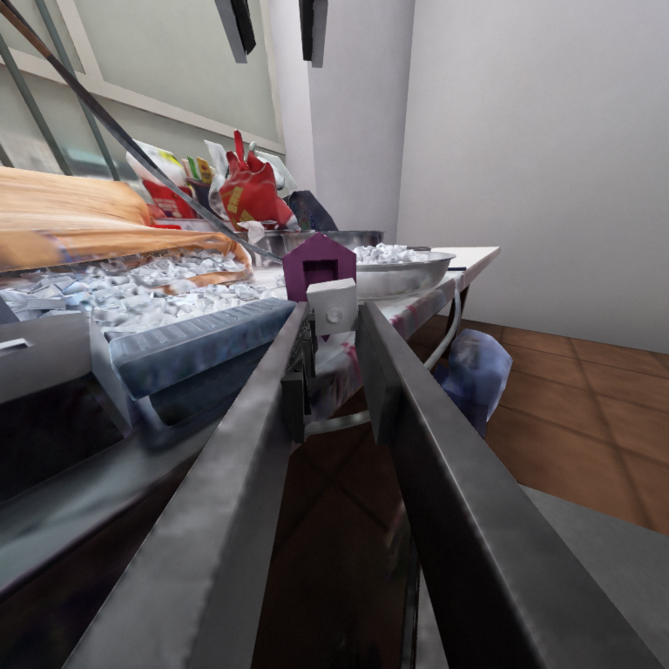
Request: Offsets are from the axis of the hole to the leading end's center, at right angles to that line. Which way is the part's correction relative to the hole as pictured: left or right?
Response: Left
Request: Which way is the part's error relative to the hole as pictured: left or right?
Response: Right
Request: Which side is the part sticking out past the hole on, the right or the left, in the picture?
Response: right
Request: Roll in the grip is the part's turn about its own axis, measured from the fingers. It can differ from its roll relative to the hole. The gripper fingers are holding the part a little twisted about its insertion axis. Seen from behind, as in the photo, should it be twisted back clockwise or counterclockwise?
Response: Clockwise
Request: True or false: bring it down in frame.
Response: False
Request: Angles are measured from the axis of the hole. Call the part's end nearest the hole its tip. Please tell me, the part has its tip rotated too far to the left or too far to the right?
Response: Too far to the right.
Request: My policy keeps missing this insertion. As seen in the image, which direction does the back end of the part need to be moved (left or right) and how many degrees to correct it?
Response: Right, 7 degrees
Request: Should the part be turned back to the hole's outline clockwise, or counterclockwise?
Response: clockwise
